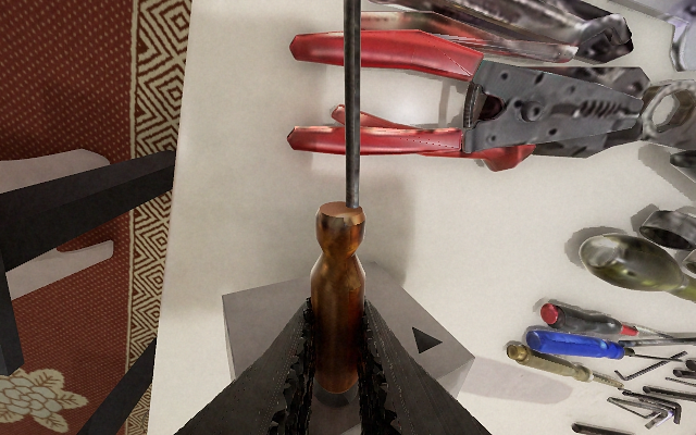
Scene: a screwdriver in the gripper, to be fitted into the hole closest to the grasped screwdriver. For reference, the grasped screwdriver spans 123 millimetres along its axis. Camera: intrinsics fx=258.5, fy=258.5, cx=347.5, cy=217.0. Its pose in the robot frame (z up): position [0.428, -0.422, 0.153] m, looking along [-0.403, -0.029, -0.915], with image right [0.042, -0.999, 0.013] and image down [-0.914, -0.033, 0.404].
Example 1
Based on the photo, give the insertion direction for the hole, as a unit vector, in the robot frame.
[-1.00, 0.09, 0.00]

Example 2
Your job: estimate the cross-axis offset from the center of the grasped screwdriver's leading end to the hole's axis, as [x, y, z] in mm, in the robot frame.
[0.0, 0.1, -0.3]
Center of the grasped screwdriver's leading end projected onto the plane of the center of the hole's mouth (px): (334, 382)

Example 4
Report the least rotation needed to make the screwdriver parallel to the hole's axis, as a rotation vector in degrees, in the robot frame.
[0, 0, -5]

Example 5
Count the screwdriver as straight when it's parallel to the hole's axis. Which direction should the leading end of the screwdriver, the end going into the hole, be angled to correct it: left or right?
left

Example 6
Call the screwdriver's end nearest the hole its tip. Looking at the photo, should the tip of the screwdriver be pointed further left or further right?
It should be pointed further left.
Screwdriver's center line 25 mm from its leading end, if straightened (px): (344, 324)

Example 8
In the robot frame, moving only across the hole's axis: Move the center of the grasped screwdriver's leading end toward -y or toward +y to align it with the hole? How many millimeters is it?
0.1 mm +y
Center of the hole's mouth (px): (334, 381)
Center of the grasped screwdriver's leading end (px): (336, 374)
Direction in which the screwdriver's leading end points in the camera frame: [-0.03, 0.92, 0.40]
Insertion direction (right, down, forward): [-0.13, 0.91, 0.40]
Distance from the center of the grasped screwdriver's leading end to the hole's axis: 0.3 mm
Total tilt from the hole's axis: 5 degrees
